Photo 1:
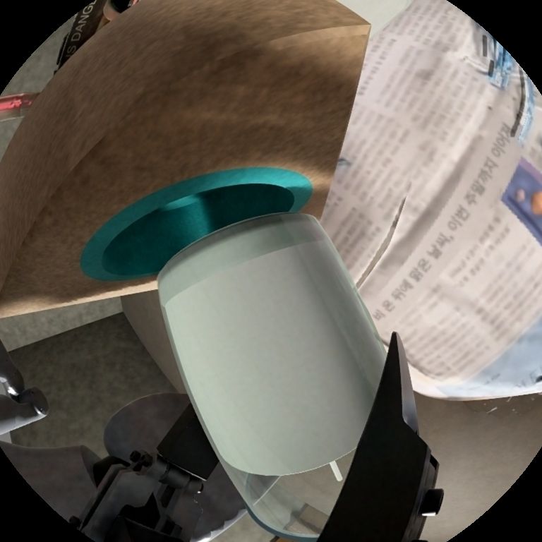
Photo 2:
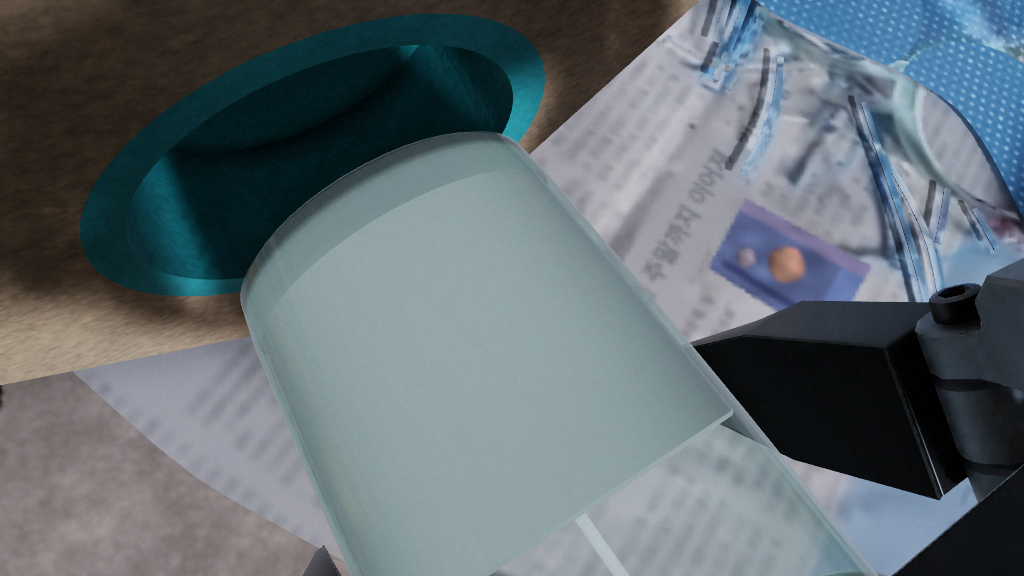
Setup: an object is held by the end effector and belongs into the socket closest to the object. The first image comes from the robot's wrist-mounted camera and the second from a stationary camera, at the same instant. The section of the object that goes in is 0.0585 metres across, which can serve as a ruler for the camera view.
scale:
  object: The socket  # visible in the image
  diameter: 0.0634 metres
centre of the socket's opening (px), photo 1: (200, 239)
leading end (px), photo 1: (237, 253)
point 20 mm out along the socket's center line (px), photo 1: (222, 298)
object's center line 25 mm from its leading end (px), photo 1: (267, 327)
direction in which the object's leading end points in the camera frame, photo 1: [-0.38, -0.92, 0.12]
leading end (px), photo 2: (387, 231)
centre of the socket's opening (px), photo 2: (335, 178)
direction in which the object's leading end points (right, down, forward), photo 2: [-0.53, -0.81, 0.26]
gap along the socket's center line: 8.4 mm
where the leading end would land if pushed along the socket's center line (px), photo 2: (366, 189)
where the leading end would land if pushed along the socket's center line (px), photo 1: (228, 229)
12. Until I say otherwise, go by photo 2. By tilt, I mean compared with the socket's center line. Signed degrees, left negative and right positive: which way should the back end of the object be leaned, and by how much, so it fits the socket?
-5°
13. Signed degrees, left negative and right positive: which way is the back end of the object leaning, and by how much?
+5°
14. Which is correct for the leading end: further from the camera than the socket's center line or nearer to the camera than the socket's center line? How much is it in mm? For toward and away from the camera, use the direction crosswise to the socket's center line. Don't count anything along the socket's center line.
further, 8.8 mm
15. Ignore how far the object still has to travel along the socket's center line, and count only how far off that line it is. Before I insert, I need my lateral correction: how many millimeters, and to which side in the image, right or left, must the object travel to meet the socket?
3.9 mm, left
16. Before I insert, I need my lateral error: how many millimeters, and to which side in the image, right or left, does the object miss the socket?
3.9 mm, right
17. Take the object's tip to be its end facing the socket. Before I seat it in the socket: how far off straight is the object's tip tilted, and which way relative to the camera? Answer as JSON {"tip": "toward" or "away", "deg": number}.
{"tip": "away", "deg": 3}
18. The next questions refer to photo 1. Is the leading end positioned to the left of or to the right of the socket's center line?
right
